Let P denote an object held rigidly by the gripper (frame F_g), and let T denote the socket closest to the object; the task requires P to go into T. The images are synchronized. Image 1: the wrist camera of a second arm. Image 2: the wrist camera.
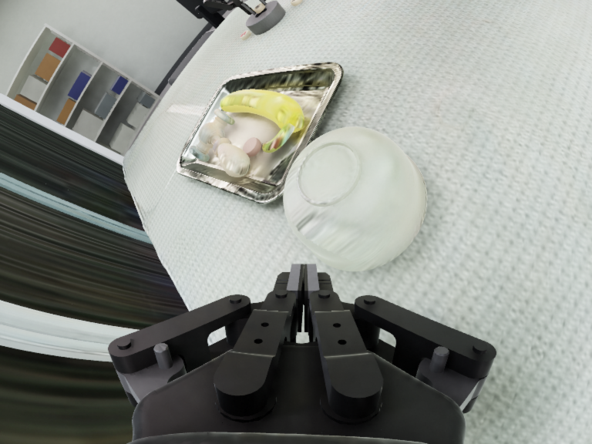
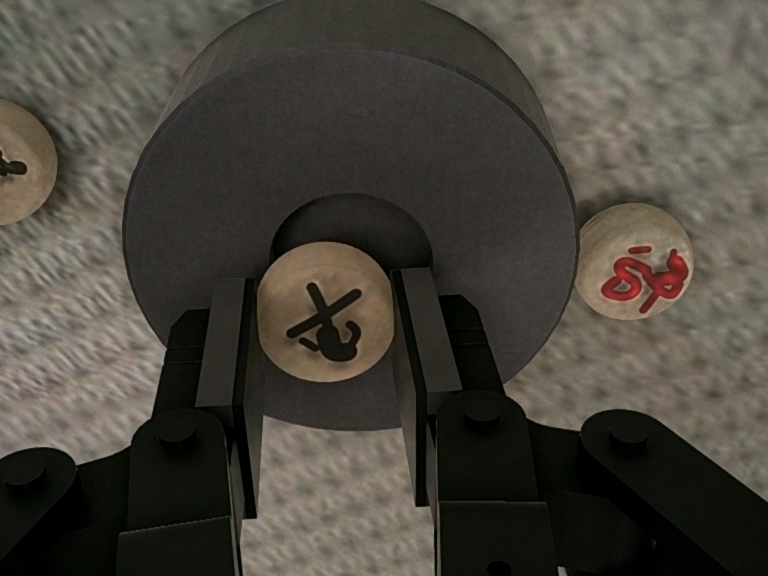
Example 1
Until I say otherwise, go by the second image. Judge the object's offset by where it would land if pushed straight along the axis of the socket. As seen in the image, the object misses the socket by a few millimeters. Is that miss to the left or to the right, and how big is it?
To the left, 4 mm
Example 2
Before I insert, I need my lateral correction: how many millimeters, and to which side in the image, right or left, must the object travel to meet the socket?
4 mm, right
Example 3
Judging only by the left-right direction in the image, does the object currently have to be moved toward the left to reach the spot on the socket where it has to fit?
No
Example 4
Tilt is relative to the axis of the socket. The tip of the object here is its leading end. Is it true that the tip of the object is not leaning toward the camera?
Yes
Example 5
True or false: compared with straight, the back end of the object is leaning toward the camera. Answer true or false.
true
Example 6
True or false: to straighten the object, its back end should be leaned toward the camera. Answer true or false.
false
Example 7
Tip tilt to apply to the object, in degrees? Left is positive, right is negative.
-5°
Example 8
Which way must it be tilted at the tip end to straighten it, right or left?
right
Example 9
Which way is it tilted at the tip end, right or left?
left
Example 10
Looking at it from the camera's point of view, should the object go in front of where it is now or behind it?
front
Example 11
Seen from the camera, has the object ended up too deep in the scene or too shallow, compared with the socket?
Too deep
